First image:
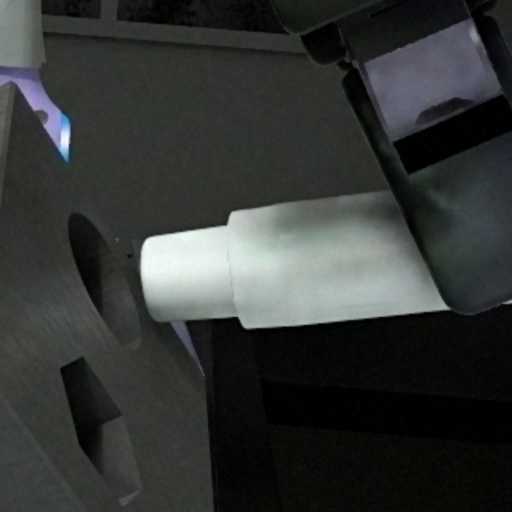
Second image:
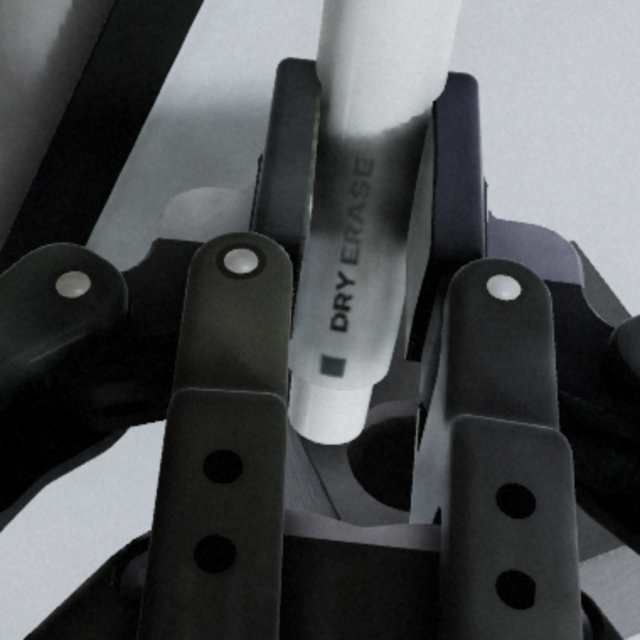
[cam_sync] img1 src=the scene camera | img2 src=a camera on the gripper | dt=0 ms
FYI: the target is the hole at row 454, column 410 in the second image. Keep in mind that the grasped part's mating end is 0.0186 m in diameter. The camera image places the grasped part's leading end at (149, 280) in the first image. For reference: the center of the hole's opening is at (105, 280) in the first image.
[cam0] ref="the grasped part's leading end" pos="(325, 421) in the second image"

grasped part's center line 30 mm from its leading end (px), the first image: (344, 257)
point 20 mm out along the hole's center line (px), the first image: (228, 223)
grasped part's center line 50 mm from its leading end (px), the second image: (365, 164)
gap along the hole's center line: 2.2 mm
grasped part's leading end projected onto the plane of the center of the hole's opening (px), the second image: (324, 428)
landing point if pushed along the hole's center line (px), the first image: (136, 286)

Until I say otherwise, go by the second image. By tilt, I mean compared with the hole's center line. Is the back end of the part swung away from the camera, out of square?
Yes

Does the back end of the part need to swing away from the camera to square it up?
No

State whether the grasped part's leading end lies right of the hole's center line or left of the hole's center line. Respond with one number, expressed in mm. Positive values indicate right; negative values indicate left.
-15.3

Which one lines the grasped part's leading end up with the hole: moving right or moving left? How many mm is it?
right, 15.3 mm

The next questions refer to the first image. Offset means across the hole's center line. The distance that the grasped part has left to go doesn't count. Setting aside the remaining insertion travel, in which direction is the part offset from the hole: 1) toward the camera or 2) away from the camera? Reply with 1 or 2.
2
